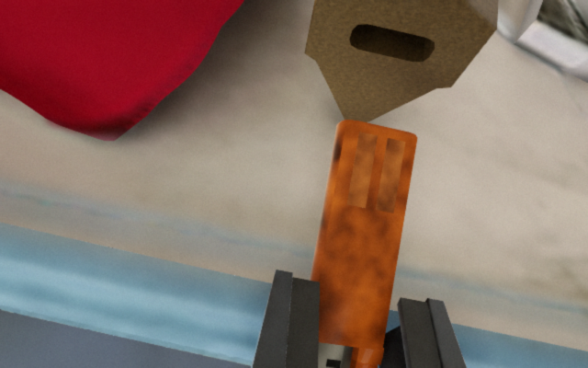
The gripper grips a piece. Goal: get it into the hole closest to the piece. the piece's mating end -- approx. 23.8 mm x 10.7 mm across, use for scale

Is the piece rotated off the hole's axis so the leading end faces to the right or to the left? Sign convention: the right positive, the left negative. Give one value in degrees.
1

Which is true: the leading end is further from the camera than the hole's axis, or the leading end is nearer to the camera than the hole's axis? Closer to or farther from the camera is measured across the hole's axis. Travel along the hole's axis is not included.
Further

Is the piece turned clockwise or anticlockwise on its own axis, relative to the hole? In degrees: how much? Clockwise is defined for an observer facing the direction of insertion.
Clockwise, 8°

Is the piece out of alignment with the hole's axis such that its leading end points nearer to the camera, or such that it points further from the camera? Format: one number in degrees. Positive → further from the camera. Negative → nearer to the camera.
-18

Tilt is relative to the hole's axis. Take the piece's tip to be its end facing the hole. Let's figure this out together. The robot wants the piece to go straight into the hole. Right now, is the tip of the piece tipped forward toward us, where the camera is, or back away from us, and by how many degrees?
Forward toward us, 18 degrees.

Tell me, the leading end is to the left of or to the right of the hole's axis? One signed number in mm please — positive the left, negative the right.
0.4

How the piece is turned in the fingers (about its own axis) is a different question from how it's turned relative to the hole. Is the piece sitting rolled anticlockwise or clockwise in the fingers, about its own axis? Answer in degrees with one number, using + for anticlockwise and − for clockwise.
-6
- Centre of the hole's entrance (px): [391, 43]
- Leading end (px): [377, 128]
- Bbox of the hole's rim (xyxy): [349, 24, 434, 61]
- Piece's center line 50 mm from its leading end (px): [348, 297]
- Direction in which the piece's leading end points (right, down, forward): [0.18, -0.98, 0.06]
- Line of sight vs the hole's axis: 51°
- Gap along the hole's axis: 23.9 mm
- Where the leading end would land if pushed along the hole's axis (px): [387, 62]
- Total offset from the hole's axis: 8.8 mm
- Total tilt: 18°
